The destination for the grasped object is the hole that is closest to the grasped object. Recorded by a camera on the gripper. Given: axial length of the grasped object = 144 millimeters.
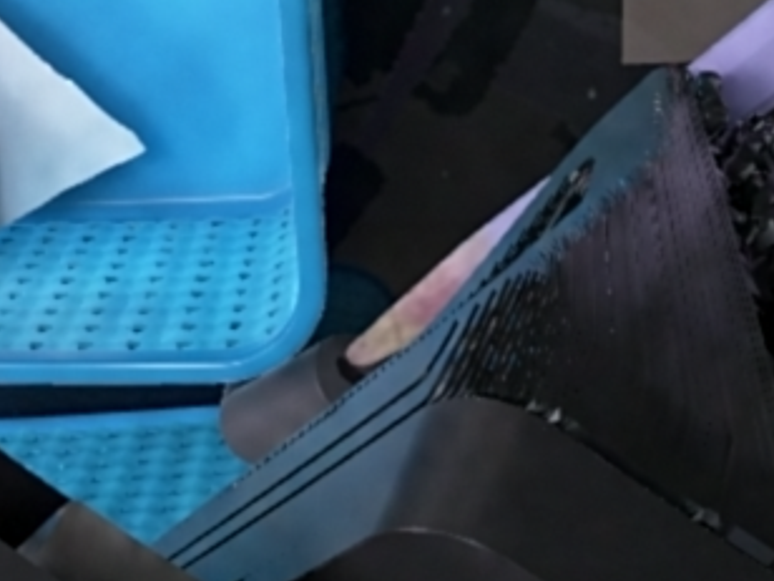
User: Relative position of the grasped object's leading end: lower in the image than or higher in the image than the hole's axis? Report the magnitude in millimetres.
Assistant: Higher, 2.2 mm
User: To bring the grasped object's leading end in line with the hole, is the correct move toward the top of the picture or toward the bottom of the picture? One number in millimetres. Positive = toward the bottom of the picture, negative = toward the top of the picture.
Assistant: 2.2
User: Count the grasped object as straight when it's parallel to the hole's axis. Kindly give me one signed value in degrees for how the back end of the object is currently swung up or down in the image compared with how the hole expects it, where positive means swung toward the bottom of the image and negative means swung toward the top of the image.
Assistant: -3°
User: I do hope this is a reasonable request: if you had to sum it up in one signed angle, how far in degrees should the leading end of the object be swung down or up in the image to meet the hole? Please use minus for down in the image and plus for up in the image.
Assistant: +3°
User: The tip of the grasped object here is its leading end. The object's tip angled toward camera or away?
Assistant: away
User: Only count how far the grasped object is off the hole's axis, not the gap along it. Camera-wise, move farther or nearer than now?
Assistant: Nearer
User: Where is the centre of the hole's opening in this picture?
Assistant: (353, 376)
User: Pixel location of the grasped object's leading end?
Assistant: (352, 361)
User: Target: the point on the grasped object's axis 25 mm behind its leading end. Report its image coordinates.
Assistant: (432, 305)
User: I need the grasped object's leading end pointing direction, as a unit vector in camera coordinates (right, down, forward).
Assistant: [-0.44, 0.51, 0.74]
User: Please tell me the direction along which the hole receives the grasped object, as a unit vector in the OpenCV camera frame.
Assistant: [-0.55, 0.49, 0.67]
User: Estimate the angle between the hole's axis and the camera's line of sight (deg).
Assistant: 40°
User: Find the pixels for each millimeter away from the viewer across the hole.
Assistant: 4.9
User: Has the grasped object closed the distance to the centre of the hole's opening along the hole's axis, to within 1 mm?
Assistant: Yes
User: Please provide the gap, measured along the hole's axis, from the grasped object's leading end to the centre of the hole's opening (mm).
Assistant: 0.5 mm
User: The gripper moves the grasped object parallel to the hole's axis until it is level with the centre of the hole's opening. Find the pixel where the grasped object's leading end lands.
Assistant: (350, 362)
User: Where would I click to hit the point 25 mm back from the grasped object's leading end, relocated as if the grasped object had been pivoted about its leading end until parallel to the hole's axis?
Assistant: (451, 307)
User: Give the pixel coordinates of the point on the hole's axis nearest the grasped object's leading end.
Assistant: (355, 375)
